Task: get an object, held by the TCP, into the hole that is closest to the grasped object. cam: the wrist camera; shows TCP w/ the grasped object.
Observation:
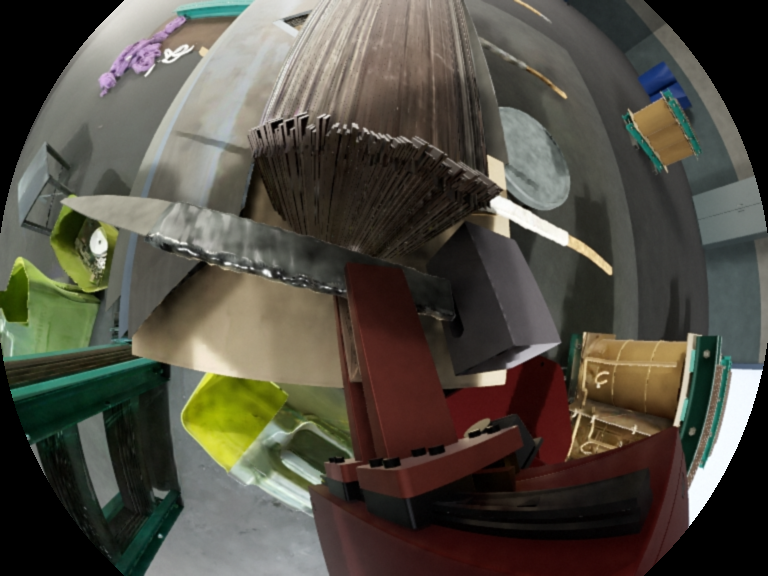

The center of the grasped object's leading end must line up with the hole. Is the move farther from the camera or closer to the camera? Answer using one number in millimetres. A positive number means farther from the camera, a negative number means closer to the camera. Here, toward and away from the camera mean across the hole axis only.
2.2
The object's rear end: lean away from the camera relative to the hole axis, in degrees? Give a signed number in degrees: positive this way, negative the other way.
6
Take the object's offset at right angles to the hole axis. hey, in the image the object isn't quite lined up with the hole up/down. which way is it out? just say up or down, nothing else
up
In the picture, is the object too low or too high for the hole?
It's too high in the picture.
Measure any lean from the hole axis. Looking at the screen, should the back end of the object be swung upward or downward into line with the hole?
downward
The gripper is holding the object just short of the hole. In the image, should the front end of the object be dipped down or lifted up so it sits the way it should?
up
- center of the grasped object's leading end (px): (451, 300)
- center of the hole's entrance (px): (452, 315)
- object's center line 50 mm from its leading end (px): (347, 271)
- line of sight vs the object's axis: 56°
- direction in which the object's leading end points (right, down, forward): [0.91, 0.25, 0.34]
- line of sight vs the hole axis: 48°
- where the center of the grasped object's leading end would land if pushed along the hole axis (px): (456, 301)
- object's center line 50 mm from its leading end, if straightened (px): (348, 288)
